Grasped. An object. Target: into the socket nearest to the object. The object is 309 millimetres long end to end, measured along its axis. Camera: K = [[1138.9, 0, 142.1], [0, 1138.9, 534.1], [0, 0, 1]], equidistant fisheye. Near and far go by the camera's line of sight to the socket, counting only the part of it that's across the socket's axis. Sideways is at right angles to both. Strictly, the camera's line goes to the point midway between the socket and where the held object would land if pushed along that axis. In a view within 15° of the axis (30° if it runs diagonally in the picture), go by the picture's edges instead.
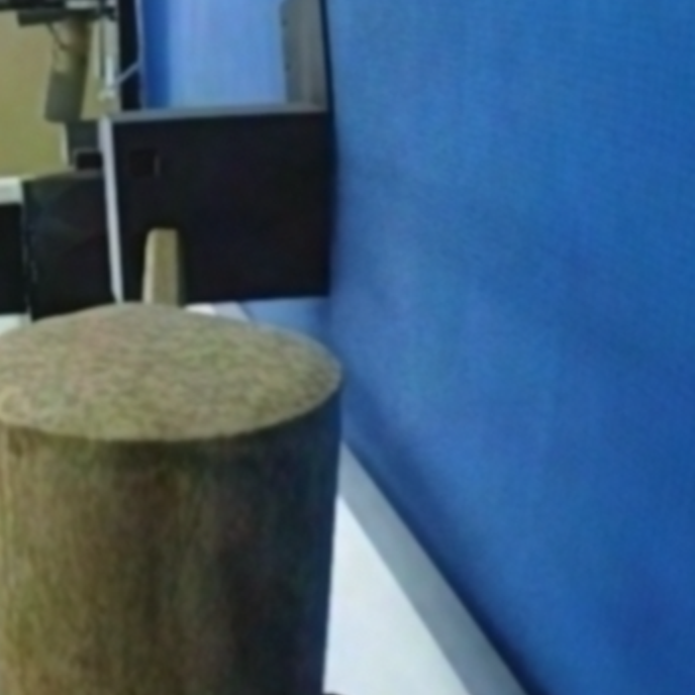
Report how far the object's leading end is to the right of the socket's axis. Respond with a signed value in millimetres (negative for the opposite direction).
6.5
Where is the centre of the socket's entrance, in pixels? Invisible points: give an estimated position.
(149, 257)
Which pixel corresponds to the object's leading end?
(166, 251)
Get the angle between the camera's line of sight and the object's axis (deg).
14°
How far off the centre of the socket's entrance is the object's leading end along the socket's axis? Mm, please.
Can't tell exactly from this far: probably 0 to 20 mm. A closer look would settle it.
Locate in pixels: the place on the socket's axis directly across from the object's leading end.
(153, 265)
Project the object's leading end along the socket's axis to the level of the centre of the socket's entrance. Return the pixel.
(162, 243)
